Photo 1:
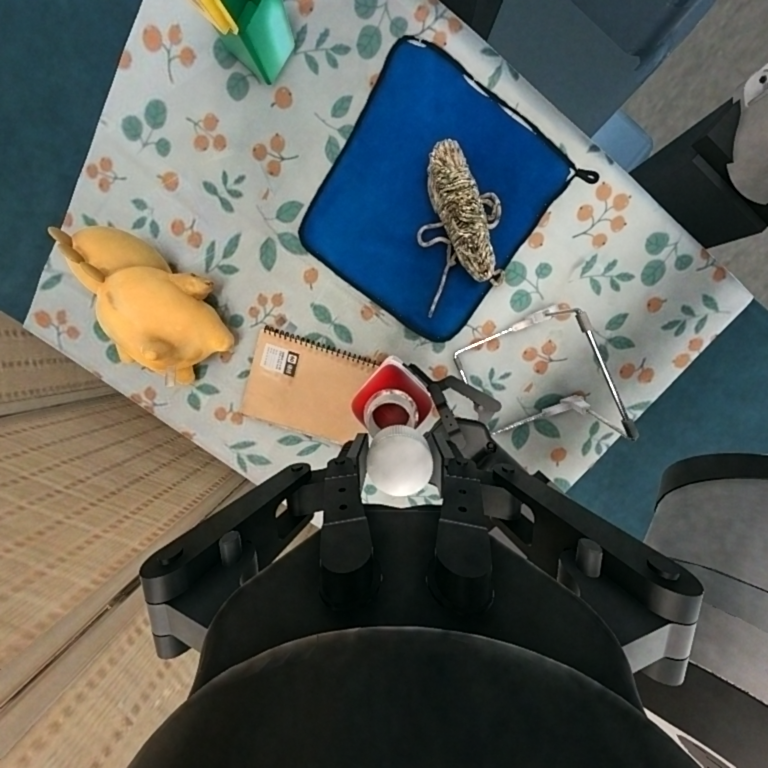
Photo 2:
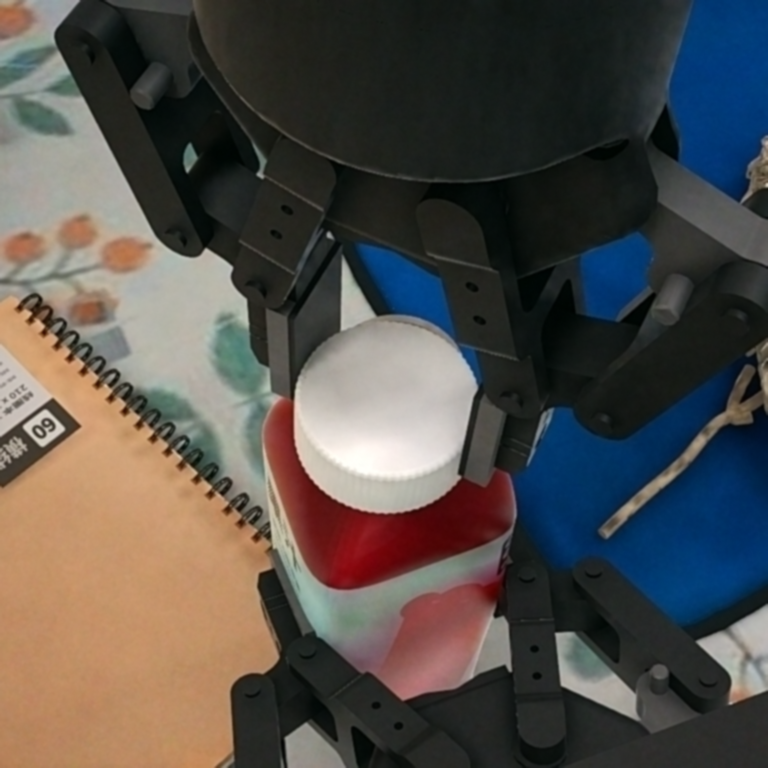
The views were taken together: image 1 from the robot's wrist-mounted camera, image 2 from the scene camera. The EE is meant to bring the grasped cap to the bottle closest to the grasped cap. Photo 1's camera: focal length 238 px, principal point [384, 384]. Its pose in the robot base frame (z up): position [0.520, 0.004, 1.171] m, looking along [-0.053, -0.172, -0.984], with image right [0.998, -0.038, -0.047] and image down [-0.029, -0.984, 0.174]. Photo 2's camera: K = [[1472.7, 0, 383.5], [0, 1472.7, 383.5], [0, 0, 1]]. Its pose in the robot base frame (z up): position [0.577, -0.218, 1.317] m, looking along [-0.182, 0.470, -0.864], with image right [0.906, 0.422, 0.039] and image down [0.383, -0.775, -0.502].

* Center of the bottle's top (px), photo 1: [390, 423]
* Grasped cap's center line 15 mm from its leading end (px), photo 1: [399, 465]
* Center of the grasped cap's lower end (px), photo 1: [399, 454]
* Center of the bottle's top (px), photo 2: [397, 372]
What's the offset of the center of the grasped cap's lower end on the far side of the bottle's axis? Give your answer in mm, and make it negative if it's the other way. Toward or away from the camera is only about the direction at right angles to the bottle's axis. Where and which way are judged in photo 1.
19
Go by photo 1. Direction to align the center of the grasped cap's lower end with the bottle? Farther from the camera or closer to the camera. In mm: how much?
Closer, 19 mm
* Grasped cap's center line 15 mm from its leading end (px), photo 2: [387, 399]
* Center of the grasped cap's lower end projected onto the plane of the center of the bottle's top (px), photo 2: [383, 446]
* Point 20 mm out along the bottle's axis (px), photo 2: [401, 326]
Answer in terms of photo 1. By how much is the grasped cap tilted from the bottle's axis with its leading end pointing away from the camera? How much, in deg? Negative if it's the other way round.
1.1
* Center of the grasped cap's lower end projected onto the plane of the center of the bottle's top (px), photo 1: [398, 450]
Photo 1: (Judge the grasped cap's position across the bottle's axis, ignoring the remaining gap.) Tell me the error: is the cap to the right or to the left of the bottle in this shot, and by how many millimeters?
To the right, 6 millimeters
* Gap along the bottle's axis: 6 mm
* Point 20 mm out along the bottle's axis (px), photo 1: [389, 434]
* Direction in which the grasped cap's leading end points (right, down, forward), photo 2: [-0.04, 0.52, 0.85]
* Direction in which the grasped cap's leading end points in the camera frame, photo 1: [0.05, -0.16, 0.99]
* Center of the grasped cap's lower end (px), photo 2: [384, 433]
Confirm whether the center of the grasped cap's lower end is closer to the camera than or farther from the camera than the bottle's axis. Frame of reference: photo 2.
Closer
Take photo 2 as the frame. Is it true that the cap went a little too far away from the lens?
No
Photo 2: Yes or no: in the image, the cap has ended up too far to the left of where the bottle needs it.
Yes
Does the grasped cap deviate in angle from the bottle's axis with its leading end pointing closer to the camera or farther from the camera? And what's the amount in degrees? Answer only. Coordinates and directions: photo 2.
Closer, 1.1°
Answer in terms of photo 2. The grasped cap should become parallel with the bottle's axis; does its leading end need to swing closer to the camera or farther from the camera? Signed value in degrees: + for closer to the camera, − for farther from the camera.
-1.1
